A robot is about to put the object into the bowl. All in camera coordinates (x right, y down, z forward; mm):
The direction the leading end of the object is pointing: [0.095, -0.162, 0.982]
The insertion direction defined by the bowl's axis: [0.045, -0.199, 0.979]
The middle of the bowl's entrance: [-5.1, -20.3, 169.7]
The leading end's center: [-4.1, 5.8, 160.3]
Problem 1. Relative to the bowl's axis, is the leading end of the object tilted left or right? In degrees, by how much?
Right, 3°
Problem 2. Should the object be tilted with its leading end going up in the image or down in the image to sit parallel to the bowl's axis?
Up
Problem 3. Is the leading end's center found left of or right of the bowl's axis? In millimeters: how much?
Right, 1.6 mm
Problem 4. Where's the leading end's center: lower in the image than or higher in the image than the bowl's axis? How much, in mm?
Lower, 23.7 mm
